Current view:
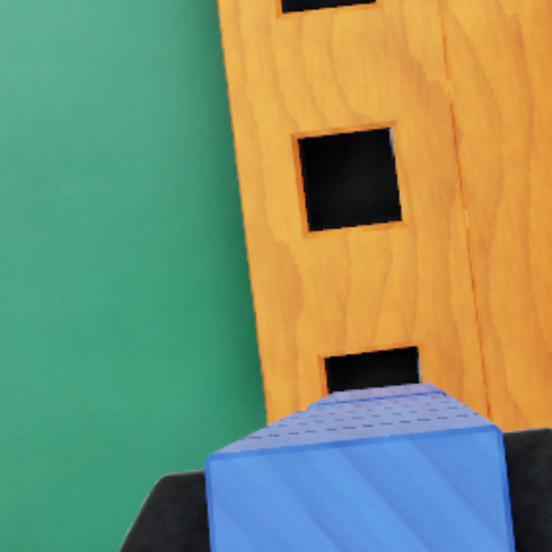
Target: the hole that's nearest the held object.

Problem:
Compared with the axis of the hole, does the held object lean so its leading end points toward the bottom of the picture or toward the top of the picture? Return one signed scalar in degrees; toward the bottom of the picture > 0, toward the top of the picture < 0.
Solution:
8

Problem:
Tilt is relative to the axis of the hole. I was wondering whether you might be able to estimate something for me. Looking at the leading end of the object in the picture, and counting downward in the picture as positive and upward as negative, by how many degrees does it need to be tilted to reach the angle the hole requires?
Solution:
-8°

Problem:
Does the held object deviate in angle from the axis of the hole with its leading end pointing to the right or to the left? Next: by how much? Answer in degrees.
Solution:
Right, 1 degree

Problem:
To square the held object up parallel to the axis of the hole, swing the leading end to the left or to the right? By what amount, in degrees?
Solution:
Left, 1 degree

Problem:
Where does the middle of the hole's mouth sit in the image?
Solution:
(376, 399)

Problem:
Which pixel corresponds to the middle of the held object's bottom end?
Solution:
(387, 437)

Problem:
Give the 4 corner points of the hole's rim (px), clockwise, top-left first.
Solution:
(320, 355), (420, 343), (432, 443), (332, 456)

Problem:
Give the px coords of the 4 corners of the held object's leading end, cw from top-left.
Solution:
(332, 392), (431, 382), (442, 483), (342, 494)

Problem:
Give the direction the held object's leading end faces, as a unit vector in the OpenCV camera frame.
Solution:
[-0.01, 0.16, 0.99]

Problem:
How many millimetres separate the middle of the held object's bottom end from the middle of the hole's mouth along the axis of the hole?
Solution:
Hard to tell when looking along the axis: probably 30 to 55 mm. A side view would settle it.

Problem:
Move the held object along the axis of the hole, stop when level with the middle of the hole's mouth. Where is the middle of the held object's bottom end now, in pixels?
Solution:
(383, 398)

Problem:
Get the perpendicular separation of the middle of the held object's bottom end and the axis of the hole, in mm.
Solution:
1.1 mm
